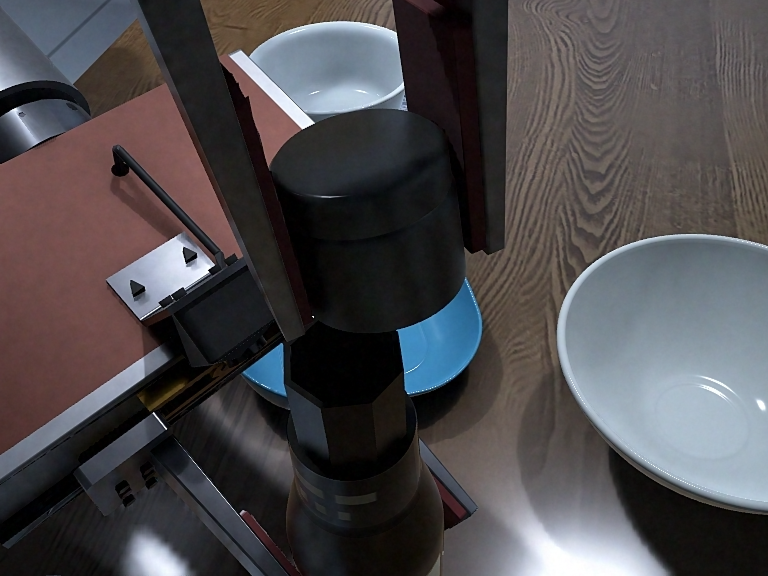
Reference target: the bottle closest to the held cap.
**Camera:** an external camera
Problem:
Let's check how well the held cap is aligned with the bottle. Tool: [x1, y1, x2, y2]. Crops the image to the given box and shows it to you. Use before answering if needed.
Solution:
[170, 40, 570, 440]
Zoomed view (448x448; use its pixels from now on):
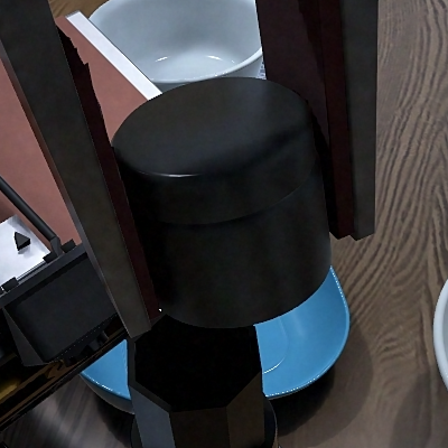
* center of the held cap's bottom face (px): (238,263)
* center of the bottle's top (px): (193,354)
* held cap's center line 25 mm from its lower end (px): (209,132)
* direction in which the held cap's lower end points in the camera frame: [0.17, 0.76, 0.63]
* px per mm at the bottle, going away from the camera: 4.4
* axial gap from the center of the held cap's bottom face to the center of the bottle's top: 19.5 mm
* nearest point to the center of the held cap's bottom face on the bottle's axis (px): (182,282)
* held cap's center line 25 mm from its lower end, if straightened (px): (230,143)
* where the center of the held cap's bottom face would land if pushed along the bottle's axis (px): (243,336)
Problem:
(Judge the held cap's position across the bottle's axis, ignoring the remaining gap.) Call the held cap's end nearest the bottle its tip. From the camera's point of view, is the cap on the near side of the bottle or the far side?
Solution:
The far side.
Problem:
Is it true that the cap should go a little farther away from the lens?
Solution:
No
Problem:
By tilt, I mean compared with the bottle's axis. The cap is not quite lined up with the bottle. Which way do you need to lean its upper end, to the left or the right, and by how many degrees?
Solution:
To the right, 6.4°
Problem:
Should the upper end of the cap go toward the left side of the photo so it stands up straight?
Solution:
No
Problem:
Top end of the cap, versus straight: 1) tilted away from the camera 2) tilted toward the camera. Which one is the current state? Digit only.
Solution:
1
